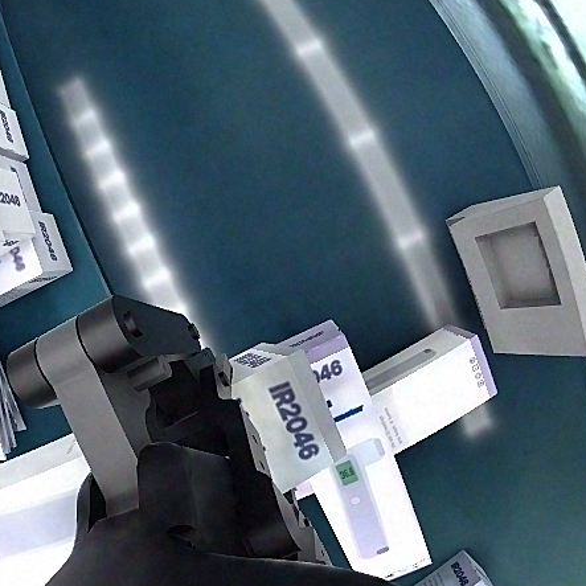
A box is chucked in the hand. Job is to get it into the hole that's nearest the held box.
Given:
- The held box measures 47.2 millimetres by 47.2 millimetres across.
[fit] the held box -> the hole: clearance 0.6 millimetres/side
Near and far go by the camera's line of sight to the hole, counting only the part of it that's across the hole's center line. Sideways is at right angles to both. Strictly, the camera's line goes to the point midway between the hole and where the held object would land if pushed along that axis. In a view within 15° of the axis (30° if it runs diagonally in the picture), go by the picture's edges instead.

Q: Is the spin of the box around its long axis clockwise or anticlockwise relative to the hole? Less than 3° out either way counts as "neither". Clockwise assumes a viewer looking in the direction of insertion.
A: neither
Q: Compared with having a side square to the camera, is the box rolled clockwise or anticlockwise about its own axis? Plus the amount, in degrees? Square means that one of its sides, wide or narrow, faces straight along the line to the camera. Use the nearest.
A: clockwise, 19°
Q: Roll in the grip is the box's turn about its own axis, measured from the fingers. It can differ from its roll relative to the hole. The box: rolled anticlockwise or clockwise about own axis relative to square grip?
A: anticlockwise
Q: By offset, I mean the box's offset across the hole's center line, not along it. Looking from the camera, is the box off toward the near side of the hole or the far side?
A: Far side
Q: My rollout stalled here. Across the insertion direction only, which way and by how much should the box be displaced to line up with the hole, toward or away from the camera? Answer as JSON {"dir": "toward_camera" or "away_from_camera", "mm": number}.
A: {"dir": "toward_camera", "mm": 2.9}
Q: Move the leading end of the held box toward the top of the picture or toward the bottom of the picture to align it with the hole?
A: down
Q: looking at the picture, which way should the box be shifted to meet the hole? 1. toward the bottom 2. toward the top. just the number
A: 1
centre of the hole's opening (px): [517, 269]
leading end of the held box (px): [303, 393]
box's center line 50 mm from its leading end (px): [197, 450]
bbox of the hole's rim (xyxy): [474, 221, 561, 309]
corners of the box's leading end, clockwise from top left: [263, 341], [303, 347], [349, 453], [302, 427]
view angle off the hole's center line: 41°
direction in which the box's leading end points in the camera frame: [0.88, -0.41, 0.23]
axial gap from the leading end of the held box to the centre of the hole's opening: 0.1457 m
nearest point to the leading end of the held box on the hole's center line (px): [314, 410]
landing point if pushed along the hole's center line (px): [506, 259]
